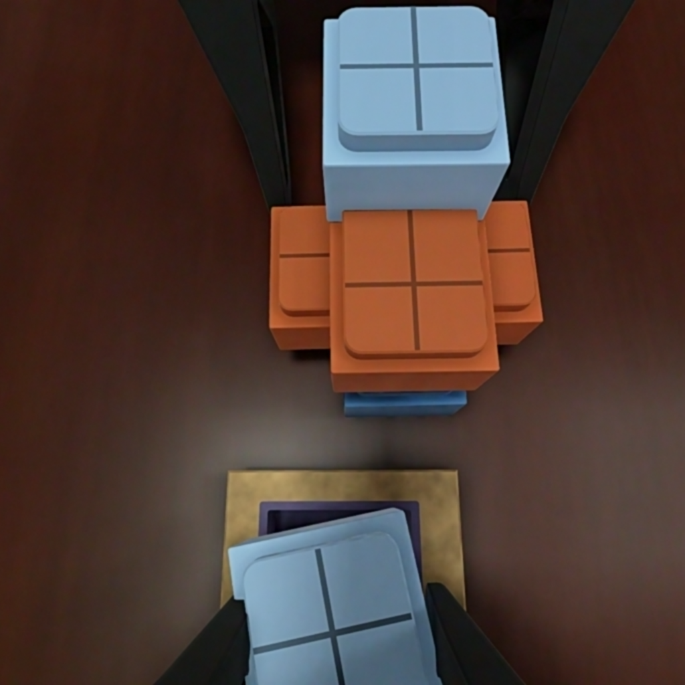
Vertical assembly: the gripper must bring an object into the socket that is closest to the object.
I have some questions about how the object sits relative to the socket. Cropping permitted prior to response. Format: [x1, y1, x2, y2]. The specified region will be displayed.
[190, 385, 490, 685]
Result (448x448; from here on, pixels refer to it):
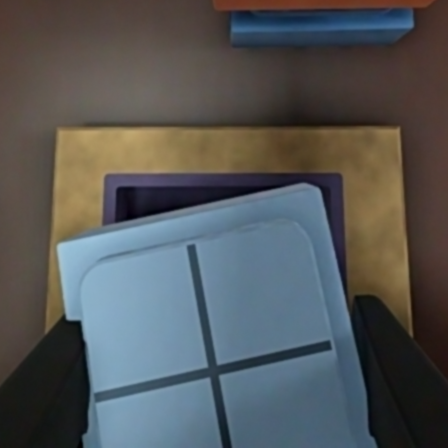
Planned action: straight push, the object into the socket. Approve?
Not yet. Roll the object 11° clockwise, as seen from its rear end. Then push it straight in.
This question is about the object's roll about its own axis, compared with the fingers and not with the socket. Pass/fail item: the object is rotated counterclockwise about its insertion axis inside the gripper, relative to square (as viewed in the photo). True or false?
True
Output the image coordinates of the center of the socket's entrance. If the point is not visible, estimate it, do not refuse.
(223, 302)
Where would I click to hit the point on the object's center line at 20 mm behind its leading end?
(214, 362)
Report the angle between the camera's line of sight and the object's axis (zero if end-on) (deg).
11°
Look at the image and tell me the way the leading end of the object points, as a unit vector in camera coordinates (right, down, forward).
[0.02, 0.28, 0.96]
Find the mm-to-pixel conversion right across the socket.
6.3
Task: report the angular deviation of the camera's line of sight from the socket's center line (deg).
9°
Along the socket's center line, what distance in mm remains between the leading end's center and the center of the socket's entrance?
Unclear from nearly end-on: probably 11 to 26 mm. A look from the side would help.
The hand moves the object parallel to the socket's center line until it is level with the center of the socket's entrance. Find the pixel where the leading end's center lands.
(221, 303)
